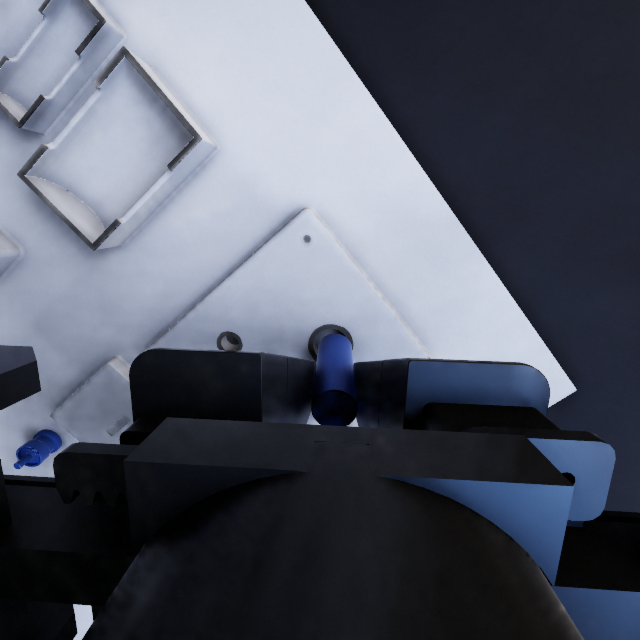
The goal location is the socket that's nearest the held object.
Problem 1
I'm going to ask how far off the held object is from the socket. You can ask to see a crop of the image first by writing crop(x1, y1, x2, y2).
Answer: crop(290, 310, 420, 440)
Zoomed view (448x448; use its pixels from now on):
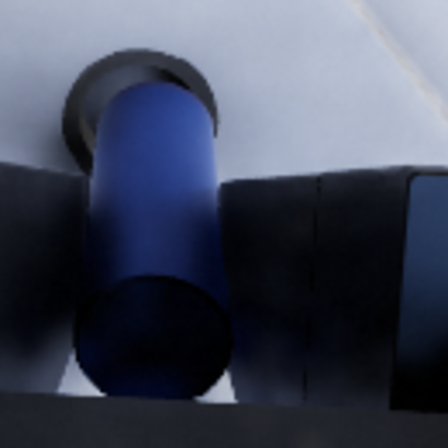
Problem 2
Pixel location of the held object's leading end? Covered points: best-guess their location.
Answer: (155, 133)
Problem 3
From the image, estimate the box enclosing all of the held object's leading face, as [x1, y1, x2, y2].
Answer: [97, 79, 213, 185]
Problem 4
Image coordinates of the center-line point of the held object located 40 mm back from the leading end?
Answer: (154, 294)
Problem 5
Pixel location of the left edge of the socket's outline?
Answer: (78, 123)
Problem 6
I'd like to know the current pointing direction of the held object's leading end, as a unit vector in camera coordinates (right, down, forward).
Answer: [0.04, -0.35, 0.93]
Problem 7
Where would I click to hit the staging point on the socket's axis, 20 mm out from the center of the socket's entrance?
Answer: (140, 182)
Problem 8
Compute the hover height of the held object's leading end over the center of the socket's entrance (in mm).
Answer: 3 mm
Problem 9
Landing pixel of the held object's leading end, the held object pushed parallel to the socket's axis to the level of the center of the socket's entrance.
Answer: (154, 125)
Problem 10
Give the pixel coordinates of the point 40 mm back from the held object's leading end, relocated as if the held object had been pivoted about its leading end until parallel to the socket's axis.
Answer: (159, 277)
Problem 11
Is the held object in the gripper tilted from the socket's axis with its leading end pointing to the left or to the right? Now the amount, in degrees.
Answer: right, 1°
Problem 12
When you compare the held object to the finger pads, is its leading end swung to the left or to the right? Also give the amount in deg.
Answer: left, 1°
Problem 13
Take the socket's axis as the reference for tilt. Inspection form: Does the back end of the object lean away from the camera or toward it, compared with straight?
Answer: The back end leans 3° away from the camera.
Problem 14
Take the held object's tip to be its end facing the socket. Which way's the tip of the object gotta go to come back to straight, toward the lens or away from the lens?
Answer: Away
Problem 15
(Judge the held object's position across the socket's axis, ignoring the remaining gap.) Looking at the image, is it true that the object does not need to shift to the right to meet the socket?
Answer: Yes
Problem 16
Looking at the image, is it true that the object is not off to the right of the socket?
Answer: No
